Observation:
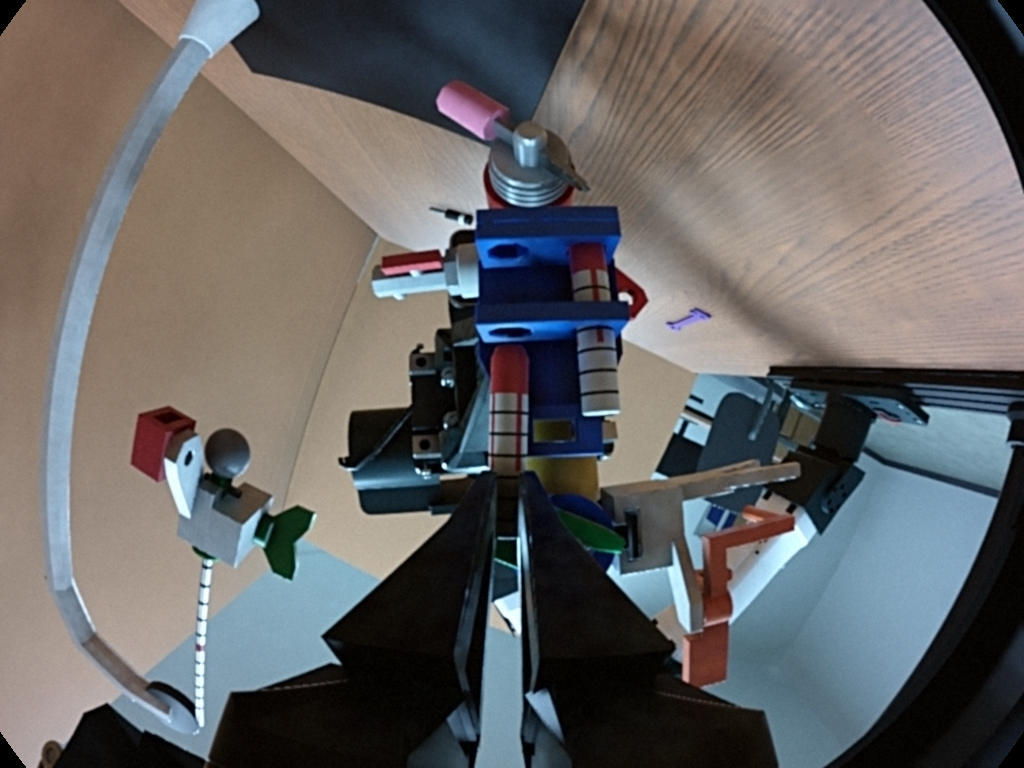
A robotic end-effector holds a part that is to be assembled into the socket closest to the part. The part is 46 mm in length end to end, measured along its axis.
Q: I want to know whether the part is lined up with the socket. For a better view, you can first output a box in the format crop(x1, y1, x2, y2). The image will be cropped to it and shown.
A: crop(390, 280, 610, 500)
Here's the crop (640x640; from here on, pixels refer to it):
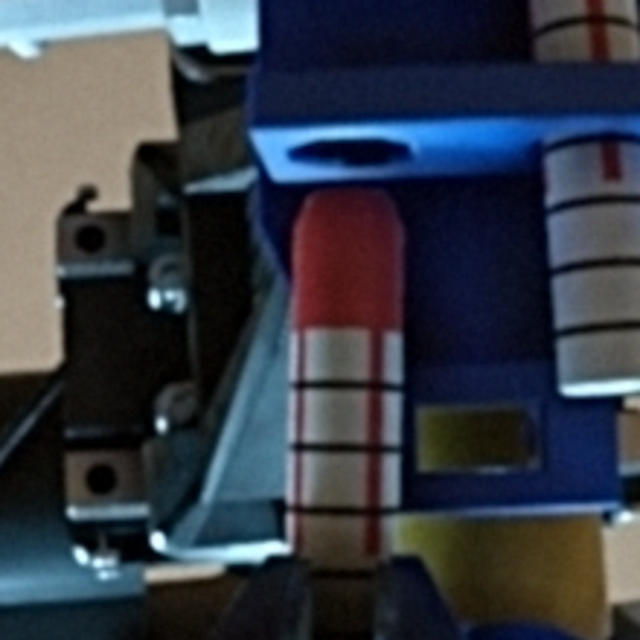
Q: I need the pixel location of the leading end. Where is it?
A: (349, 194)
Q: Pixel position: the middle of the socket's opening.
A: (351, 152)
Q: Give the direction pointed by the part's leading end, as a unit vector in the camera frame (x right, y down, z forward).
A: [0.02, -0.99, 0.13]
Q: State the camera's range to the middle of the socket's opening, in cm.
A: 10.3 cm
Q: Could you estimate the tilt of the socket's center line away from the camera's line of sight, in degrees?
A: 76
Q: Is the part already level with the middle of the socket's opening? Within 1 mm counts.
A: no
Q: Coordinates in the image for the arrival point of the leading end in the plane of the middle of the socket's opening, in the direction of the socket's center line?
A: (348, 160)
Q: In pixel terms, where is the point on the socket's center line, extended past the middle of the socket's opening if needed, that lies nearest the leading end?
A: (352, 186)
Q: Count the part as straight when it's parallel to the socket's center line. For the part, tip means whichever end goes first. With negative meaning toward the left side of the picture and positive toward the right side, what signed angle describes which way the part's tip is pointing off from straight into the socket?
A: +4°
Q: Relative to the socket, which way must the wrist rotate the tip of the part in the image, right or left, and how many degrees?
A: Left, 4 degrees
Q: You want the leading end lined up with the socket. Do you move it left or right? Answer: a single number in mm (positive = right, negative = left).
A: 0.3
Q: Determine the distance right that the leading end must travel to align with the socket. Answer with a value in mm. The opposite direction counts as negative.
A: 0.3
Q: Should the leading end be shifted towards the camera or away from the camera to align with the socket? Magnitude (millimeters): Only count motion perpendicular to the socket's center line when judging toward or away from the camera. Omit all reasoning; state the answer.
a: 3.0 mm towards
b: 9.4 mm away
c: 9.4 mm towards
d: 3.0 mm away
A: a
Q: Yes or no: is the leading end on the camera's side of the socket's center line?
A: no
